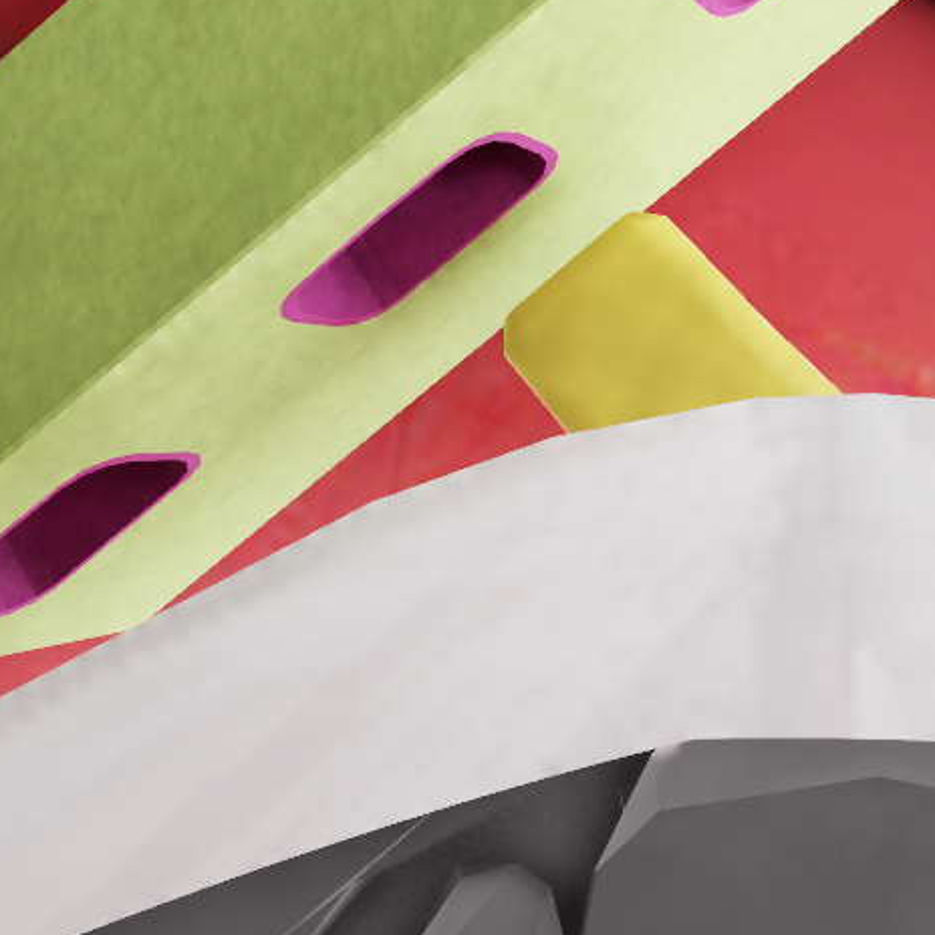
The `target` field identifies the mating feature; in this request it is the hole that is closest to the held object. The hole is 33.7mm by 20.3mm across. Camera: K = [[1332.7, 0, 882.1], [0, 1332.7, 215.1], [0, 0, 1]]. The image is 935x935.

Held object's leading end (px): (573, 268)
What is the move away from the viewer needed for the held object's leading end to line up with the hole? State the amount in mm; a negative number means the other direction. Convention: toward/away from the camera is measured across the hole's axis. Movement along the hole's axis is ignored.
-7.5
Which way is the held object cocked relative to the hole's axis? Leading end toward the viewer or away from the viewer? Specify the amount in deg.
Toward, 6.9°
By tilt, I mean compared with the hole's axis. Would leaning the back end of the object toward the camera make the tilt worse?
No
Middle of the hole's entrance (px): (423, 232)
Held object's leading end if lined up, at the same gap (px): (473, 308)
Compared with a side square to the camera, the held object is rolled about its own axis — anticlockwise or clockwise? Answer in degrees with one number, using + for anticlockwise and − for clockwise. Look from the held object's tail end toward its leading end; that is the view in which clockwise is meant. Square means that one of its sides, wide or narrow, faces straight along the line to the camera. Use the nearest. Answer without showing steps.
1.9
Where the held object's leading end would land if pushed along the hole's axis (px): (525, 198)
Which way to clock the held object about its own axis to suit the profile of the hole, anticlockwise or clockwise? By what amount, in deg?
Anticlockwise, 13.4°
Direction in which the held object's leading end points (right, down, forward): [-0.67, -0.73, 0.11]
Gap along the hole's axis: 12.1 mm
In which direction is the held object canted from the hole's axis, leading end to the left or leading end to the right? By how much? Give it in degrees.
Left, 6.5°
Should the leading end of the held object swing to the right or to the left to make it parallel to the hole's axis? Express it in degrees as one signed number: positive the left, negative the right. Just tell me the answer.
-6.5
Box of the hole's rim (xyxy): [294, 142, 545, 318]
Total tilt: 9.4°
